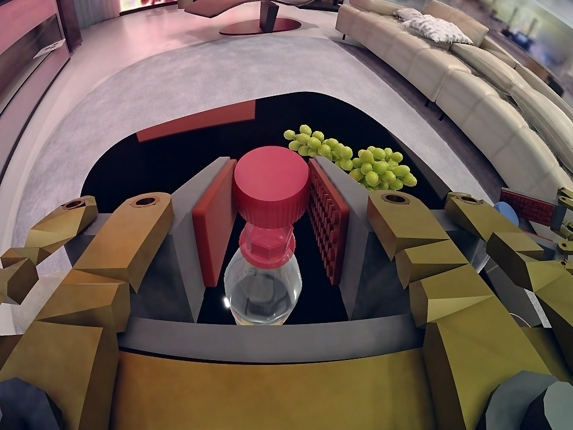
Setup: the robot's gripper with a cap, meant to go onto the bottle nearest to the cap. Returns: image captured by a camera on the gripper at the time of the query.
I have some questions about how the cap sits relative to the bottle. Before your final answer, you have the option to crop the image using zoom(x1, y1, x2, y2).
zoom(210, 140, 350, 280)
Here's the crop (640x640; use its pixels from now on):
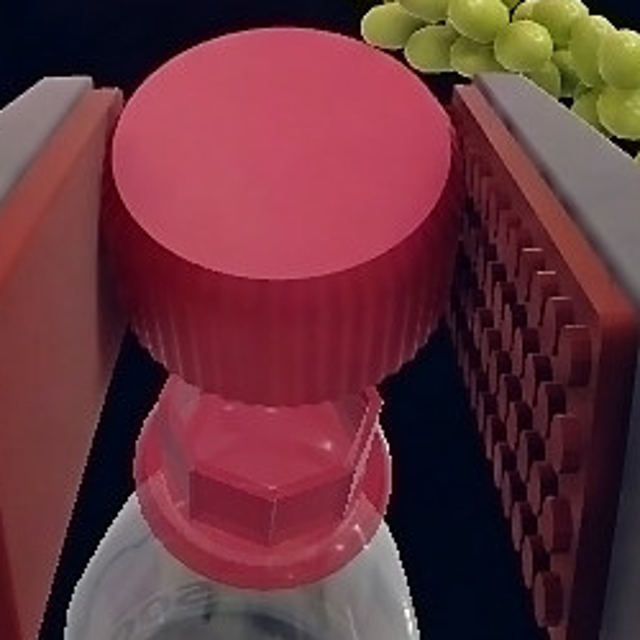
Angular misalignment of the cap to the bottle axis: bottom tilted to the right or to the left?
right
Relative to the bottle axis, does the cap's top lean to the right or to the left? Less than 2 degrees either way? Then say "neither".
left
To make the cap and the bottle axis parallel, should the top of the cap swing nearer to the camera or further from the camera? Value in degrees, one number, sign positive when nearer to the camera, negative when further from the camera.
-1
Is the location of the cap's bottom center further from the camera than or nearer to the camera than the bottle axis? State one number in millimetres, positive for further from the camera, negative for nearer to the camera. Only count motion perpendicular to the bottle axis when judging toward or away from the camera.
-2.8
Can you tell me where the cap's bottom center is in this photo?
[284, 261]
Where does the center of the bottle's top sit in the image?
[271, 399]
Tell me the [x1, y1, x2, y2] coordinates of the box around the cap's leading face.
[117, 136, 452, 408]
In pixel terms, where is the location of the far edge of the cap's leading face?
[299, 136]
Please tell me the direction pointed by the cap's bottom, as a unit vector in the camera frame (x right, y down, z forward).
[-0.03, 0.54, 0.84]
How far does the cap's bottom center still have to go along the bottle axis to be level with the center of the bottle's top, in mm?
29.0 mm
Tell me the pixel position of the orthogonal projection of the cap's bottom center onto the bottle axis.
[290, 237]
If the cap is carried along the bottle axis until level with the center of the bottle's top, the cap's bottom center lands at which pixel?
[265, 421]
